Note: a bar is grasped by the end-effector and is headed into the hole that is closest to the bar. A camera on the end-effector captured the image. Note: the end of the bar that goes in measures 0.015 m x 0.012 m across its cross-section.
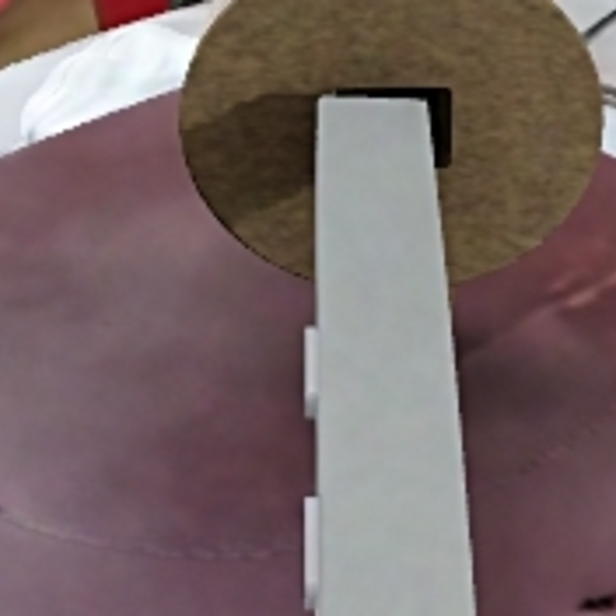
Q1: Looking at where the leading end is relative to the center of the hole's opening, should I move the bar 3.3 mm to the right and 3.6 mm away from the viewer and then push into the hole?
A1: Not yet. Swing the bar's back end 13 degrees toward the viewer, pivoting on its leading end. Twist it 5 degrees anticlockwise, as seen from its back end. Then make that move, and guide it straight in.
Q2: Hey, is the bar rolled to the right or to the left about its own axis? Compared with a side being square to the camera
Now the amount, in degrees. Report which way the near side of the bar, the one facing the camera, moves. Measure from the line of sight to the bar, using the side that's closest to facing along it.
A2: 6 degrees right
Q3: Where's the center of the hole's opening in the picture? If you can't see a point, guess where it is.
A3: (393, 128)
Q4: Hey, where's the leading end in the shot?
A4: (370, 128)
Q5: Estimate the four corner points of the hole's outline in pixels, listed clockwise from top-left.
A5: (332, 89), (452, 87), (450, 168), (336, 170)
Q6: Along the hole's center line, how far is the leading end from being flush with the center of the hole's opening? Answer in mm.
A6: 8.0 mm
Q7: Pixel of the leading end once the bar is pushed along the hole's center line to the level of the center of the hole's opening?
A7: (369, 110)
